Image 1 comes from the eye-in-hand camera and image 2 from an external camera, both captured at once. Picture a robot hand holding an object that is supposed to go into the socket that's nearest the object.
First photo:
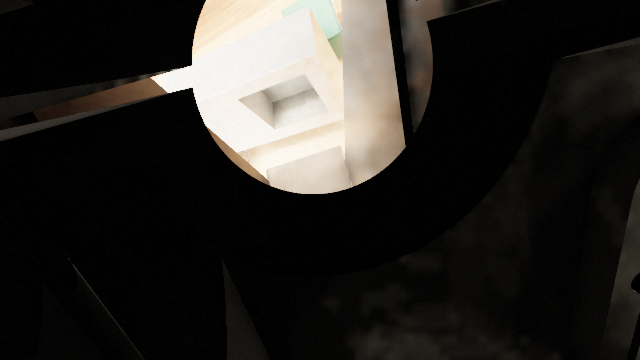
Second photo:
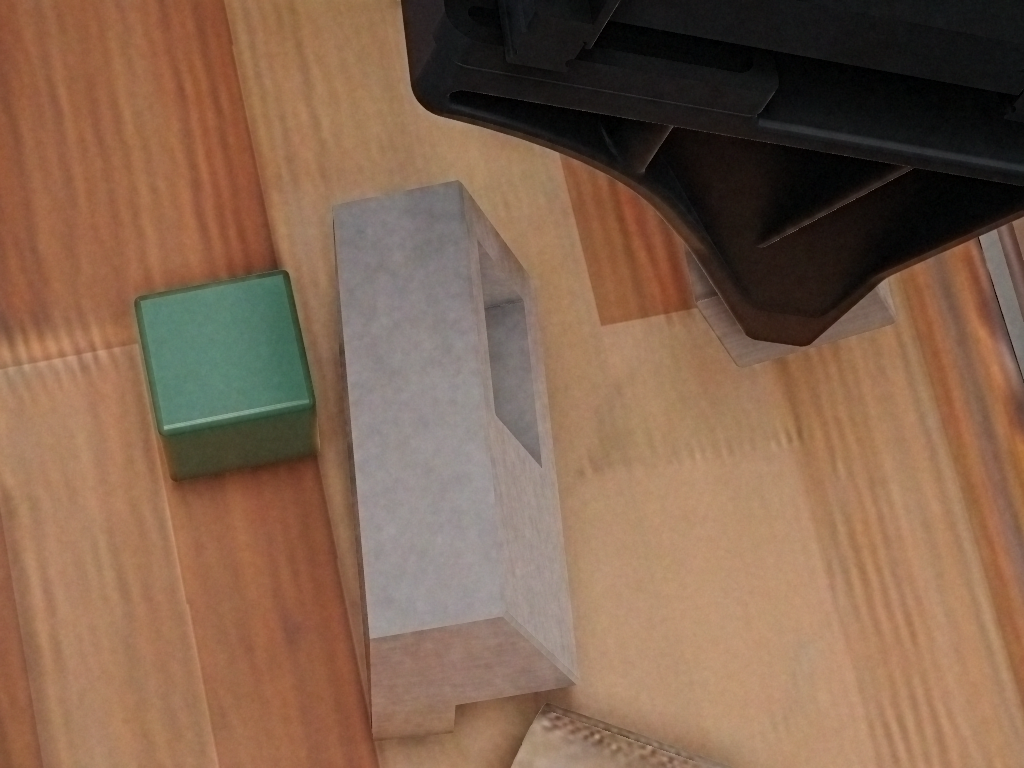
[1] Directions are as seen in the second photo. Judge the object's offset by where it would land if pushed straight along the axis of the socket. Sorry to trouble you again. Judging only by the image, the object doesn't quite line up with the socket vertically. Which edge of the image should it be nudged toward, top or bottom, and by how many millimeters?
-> Bottom, 10 mm

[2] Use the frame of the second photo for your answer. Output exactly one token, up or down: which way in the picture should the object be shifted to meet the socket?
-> down

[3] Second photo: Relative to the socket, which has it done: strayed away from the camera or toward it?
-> away

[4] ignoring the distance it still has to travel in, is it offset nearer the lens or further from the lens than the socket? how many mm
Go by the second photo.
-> further from the lens, 1 mm

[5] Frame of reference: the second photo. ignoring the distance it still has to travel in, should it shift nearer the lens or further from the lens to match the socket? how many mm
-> nearer the lens, 1 mm

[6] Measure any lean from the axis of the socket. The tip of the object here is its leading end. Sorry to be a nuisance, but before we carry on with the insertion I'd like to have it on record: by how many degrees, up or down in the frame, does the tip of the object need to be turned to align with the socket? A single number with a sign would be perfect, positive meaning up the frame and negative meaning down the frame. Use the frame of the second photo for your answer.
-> +6°

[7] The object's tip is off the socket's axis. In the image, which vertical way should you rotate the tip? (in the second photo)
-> Up

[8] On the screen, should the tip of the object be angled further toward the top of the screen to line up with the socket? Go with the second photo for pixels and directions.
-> Yes
